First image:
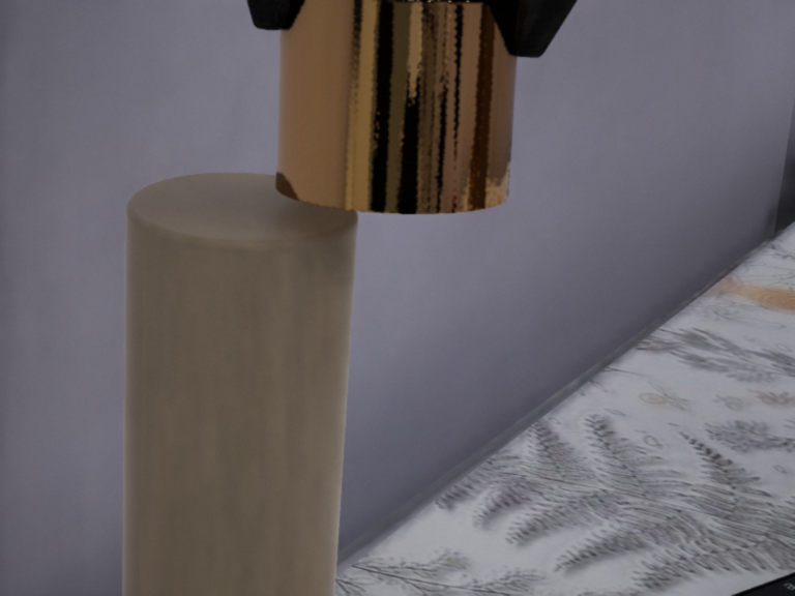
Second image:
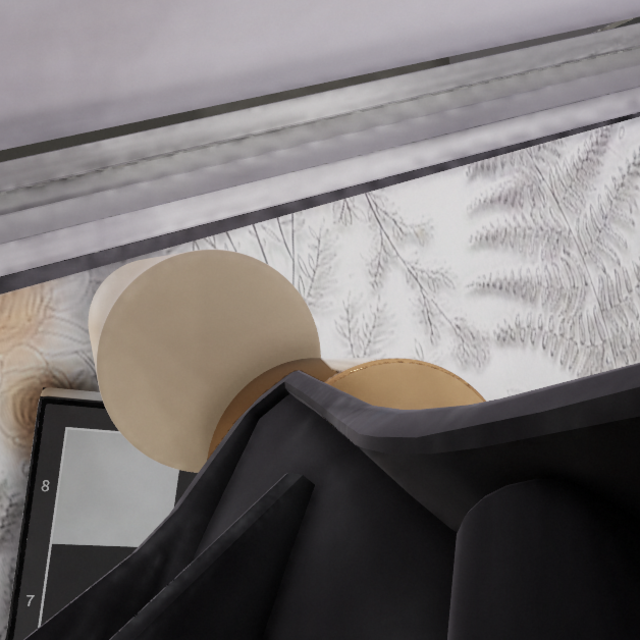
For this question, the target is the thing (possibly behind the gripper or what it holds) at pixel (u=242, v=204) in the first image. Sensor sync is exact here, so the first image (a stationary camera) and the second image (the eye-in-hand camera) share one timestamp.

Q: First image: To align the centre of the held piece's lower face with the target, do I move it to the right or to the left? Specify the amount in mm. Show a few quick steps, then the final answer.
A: Leading end at (392, 191), target at (242, 204)
Gap along the axis ≈ 5.2 mm
Pushed straight on, it lands at (390, 218)
Its miss has a component of 148.1 px to the right
Scale that way ≈ 5.41 px/mm
Offset = 148.1 / 5.41 = 27.4 mm
Answer: 27.4 mm left
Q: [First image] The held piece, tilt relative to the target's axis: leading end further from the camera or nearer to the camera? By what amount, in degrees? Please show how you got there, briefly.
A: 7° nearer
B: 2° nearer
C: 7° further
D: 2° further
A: If it were straight, the held piece would be seen about 73° from end-on
It's seen about 80° from end-on
Its tail end leans 80 - 73 = 7° further from the camera, so its leading end points nearer to the camera
Answer: A
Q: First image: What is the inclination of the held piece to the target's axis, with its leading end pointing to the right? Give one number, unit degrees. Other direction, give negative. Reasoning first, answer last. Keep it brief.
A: Leading end at (392, 191)
30 mm back along its center line: (399, 26)
If it were straight, that would be at (403, 29)
The difference has a component of 3.3 px to the left
At about 5.62 px/mm, that's 3.3 / 5.62 = 0.6 mm
Its tail end leans asin(0.6 / 30) = 1° that way, so its leading end points to the right
Answer: 1
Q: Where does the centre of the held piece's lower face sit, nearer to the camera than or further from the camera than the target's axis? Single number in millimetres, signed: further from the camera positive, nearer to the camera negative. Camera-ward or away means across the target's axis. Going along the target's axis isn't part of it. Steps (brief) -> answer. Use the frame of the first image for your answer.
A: Leading end at (392, 191), target at (242, 204)
Gap along the axis ≈ 5.2 mm
Pushed straight on, it lands at (390, 218)
Its miss has a component of 5.7 px nearer to the camera
Scale that way ≈ 1.69 px/mm
Offset = 5.7 / 1.69 = 3.4 mm
Answer: -3.4
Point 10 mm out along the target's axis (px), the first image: (244, 152)
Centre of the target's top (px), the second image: (214, 362)
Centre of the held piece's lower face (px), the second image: (315, 468)
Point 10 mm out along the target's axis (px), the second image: (224, 368)
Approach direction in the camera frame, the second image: [-0.31, -0.05, 0.95]
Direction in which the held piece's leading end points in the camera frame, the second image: [-0.37, 0.05, 0.93]
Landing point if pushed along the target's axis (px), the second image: (307, 462)
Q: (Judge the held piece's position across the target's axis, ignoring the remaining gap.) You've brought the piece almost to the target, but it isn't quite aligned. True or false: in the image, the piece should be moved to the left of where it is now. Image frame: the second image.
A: True
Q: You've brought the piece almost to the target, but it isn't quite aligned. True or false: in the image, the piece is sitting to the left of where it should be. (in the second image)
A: False
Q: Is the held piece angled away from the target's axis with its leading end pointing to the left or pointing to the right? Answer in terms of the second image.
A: Left
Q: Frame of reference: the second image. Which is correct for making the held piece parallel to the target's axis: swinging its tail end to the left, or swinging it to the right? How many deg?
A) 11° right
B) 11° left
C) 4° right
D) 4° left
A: D
